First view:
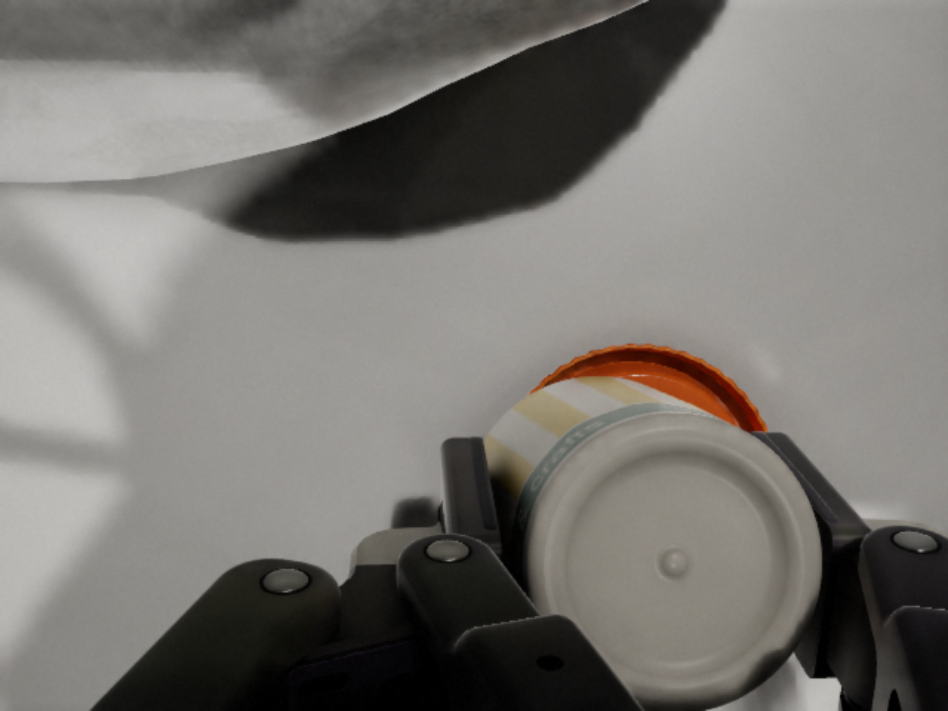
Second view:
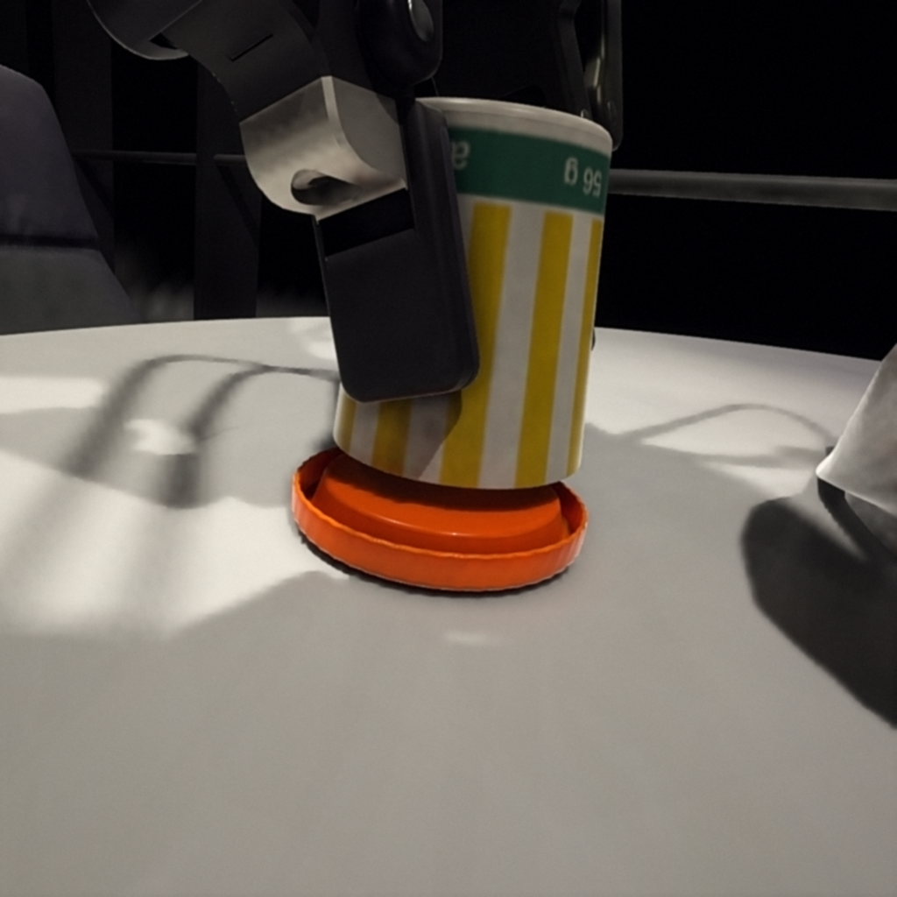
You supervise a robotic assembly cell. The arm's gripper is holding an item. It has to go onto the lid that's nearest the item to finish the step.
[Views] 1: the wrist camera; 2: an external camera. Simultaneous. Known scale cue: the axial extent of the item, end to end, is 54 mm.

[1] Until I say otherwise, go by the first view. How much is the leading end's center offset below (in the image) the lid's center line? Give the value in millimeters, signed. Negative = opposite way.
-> 3
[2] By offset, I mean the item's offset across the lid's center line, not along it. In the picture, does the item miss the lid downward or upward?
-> It misses downward in the picture.
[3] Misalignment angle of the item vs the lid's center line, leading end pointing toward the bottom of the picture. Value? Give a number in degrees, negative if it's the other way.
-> -1
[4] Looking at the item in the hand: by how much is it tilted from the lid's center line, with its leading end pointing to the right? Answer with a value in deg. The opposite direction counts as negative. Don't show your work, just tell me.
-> -1
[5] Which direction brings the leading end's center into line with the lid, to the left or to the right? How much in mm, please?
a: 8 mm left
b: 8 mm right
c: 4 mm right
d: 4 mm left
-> b
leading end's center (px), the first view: [597, 509]
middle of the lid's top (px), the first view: [640, 488]
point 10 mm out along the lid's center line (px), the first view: [652, 493]
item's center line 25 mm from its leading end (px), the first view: [628, 530]
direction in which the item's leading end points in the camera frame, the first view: [-0.07, 0.01, 1.00]
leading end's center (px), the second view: [457, 441]
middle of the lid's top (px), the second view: [443, 479]
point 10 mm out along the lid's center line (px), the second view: [450, 426]
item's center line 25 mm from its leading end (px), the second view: [473, 307]
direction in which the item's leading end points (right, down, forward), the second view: [-0.11, 0.94, 0.32]
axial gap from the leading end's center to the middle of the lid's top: 5 mm
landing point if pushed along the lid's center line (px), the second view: [454, 464]
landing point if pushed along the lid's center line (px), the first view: [592, 506]
